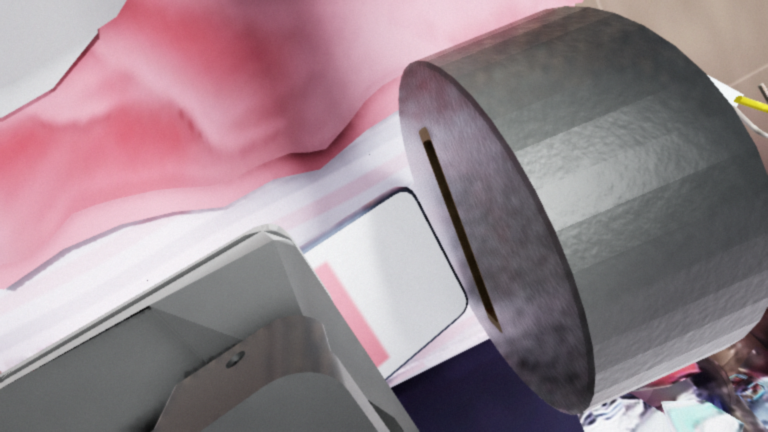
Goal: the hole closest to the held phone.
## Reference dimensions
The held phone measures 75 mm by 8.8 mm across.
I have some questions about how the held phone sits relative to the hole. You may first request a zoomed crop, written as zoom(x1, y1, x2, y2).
zoom(250, 60, 610, 420)
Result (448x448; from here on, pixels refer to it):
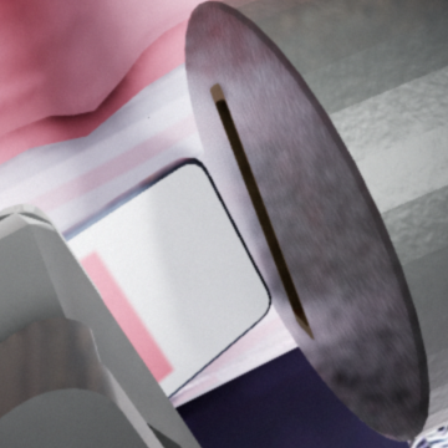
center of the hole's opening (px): (262, 215)
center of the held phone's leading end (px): (236, 231)
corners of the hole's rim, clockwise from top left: (214, 102), (224, 97), (310, 329), (293, 312)
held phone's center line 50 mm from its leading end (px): (132, 309)
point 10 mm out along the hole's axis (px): (234, 227)
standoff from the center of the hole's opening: 5.5 mm
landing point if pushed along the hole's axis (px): (248, 226)

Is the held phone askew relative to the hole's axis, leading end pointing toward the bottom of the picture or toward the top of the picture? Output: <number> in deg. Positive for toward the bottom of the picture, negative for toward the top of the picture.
-13

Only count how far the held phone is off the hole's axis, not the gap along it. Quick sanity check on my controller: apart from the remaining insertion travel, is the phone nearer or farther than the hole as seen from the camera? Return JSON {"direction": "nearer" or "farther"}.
{"direction": "farther"}

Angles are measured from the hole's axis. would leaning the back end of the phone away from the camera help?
yes

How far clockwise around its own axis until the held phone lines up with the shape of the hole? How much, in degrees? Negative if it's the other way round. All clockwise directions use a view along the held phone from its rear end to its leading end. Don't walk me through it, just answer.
-7

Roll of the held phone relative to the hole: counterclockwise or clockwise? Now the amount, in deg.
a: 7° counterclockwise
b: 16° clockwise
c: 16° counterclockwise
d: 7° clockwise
d
